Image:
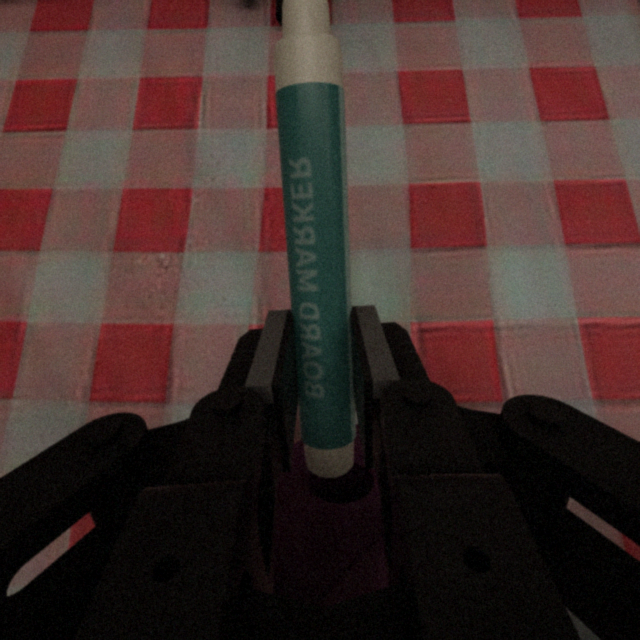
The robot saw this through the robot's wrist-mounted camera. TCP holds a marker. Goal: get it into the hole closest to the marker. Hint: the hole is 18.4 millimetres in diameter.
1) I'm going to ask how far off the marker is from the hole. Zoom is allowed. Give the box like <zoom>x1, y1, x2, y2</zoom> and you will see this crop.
<zoom>160, 290, 480, 610</zoom>
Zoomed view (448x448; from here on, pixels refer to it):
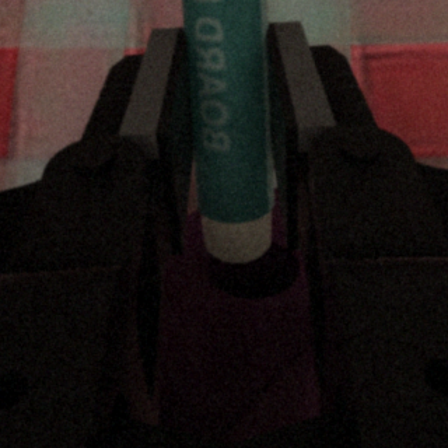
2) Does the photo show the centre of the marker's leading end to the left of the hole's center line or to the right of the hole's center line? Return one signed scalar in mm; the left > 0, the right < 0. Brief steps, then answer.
Leading end at (238, 244), hole at (253, 266)
Gap along the axis ≈ 2.0 mm
Pushed straight in, it lands at (238, 253)
Its miss has a component of 14.3 px to the left
Scale that way ≈ 4.92 px/mm
Offset = 14.3 / 4.92 = 2.9 mm
Final answer: 2.9
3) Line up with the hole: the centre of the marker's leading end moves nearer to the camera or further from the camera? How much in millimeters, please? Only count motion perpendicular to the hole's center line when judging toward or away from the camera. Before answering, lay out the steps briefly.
Leading end at (238, 244), hole at (253, 266)
Gap along the axis ≈ 2.0 mm
Pushed straight in, it lands at (238, 253)
Its miss has a component of 14.3 px further from the camera
Scale that way ≈ 3.01 px/mm
Offset = 14.3 / 3.01 = 4.8 mm
Final answer: 4.8 mm nearer
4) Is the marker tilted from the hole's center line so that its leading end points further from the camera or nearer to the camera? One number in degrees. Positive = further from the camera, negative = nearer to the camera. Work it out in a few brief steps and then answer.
Leading end at (238, 244)
30 mm back along its center line: (230, 108)
If it were straight, that would be at (231, 107)
The difference has a component of 1.1 px nearer to the camera
At about 1.77 px/mm, that's 1.1 / 1.77 = 0.6 mm
Its back end leans asin(0.6 / 30) = 1° that way, so its leading end points further from the camera
Final answer: 1
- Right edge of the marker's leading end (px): (271, 243)
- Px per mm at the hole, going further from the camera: 3.1
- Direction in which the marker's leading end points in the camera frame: [0.05, 0.97, 0.25]
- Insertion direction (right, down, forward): [0.05, 0.97, 0.23]
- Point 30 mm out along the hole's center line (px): (247, 125)
